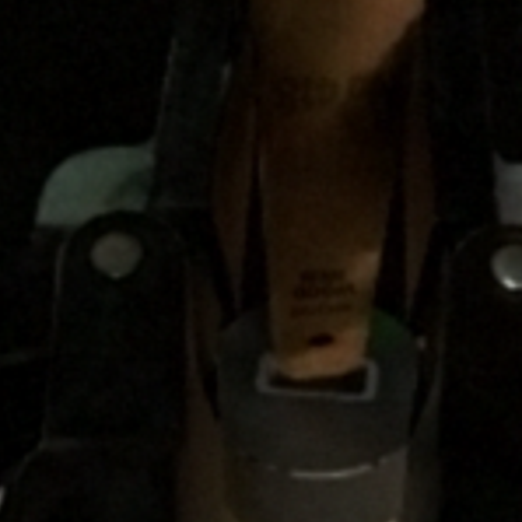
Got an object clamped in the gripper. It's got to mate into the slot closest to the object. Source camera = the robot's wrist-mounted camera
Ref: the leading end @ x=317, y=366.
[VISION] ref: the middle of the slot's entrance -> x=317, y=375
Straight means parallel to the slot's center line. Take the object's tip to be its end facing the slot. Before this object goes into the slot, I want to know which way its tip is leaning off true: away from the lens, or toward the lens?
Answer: Away from the lens
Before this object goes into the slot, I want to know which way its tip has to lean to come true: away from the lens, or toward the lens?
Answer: Toward the lens
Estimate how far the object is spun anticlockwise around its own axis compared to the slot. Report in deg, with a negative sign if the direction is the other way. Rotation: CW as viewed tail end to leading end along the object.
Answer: 12
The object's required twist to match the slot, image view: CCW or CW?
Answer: CW
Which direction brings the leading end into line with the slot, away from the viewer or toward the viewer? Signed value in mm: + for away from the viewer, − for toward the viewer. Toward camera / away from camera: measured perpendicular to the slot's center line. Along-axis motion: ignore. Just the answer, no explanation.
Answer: 0.0
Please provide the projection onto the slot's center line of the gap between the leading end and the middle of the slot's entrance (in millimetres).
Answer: 3.5
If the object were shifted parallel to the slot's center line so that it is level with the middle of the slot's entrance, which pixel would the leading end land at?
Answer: x=317, y=375
